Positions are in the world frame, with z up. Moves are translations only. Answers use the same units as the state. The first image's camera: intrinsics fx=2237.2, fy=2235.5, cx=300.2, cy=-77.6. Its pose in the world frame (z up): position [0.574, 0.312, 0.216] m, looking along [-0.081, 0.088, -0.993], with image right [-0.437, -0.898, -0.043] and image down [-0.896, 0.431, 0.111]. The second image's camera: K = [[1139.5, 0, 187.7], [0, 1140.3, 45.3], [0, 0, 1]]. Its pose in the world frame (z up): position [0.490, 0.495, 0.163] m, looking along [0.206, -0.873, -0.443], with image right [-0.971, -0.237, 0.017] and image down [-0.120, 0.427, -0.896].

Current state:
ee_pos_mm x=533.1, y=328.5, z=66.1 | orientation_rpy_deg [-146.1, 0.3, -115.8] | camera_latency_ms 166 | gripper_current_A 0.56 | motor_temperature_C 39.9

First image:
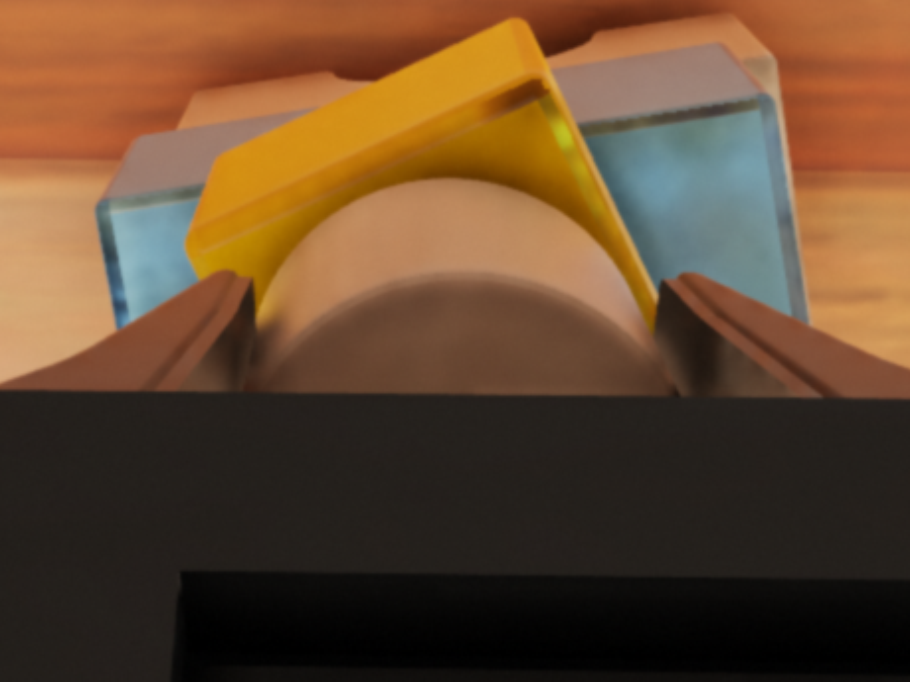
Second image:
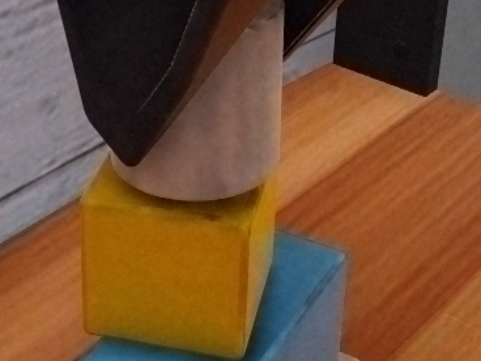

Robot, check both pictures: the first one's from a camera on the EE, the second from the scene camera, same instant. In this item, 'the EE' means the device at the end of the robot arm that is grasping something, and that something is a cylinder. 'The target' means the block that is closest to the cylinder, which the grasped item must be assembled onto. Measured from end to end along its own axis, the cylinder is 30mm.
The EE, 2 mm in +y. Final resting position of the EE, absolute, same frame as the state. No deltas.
x=533.1, y=330.5, z=66.1
